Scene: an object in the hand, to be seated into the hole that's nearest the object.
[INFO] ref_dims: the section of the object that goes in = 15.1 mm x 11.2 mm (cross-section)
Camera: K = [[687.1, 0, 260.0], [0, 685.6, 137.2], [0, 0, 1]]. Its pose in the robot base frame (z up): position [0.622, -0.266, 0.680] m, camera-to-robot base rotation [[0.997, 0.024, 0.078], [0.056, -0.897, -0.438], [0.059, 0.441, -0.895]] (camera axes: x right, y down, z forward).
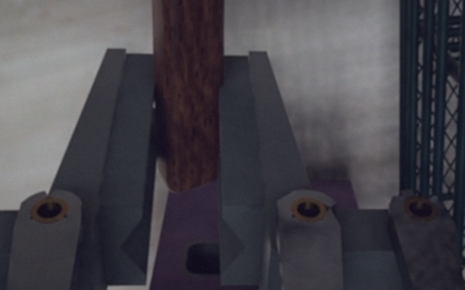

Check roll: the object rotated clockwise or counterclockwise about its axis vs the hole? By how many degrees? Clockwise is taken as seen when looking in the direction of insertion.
Counterclockwise, 28°
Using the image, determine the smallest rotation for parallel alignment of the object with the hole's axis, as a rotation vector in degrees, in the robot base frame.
[-10, 0, 0]
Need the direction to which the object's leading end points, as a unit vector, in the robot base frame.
[0.01, -0.99, -0.17]
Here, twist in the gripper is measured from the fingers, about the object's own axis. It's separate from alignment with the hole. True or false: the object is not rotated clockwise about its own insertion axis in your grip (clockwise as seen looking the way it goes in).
True
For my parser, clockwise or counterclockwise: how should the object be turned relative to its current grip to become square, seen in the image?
clockwise
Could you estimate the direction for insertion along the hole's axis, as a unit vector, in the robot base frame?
[0.02, -1.00, 0.00]
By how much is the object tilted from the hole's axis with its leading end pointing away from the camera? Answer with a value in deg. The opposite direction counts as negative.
10
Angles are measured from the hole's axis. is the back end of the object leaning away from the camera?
no
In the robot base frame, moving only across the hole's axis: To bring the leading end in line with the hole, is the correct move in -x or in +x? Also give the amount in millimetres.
+x, 8 mm
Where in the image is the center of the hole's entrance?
[219, 258]
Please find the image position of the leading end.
[190, 180]
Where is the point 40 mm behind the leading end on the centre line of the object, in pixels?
[188, 40]
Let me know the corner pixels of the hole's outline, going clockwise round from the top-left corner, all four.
[188, 242], [252, 244], [253, 275], [184, 273]
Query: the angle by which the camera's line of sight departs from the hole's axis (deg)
54°
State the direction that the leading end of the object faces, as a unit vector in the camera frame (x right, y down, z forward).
[-0.05, 0.81, 0.58]
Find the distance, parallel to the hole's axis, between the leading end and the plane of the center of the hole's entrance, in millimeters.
25 mm
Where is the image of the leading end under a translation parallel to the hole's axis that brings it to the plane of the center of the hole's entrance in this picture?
[190, 259]
